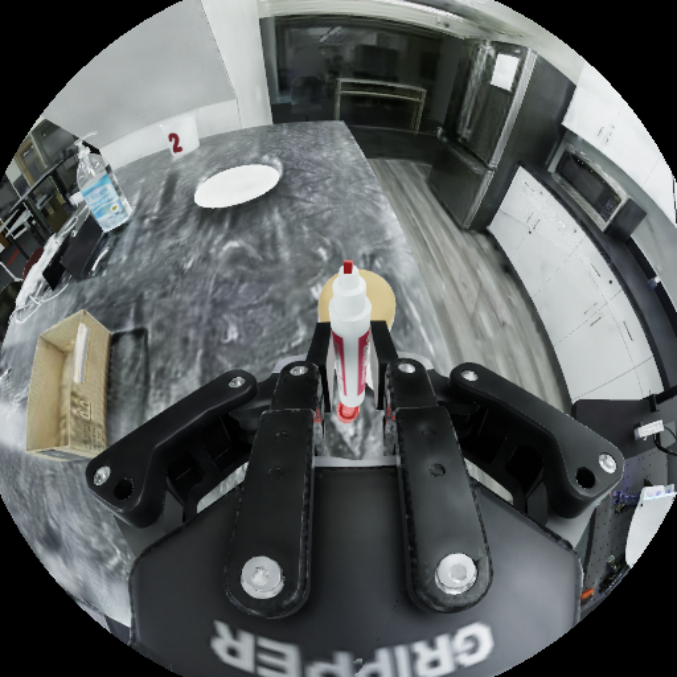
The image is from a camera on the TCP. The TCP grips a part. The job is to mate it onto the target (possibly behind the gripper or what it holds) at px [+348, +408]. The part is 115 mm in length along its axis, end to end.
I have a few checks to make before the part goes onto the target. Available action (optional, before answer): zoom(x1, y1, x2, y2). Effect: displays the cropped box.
zoom(290, 350, 430, 490)
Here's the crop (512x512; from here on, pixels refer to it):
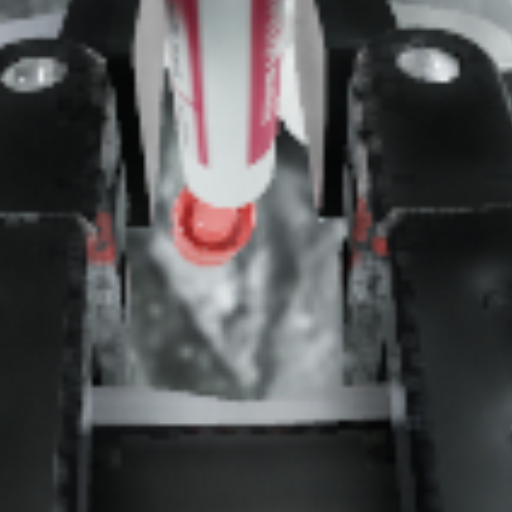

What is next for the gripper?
Swing the part's upper end 5 deg to the right and 8 deg toward the bottom of the picture, pivoting on its leading end. Shift the part 2.2 mm toward the bottom of the picture. Then slide it straight on.
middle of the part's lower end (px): (228, 168)
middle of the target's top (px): (215, 211)
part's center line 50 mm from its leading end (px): (225, 35)
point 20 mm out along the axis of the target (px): (223, 190)
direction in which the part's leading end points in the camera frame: [0.05, 0.58, 0.81]

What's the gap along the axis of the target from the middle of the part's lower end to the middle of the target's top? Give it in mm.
Unclear when looking along the axis: probably 23 to 45 mm. A side view would settle it.
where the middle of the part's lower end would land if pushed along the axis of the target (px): (216, 201)
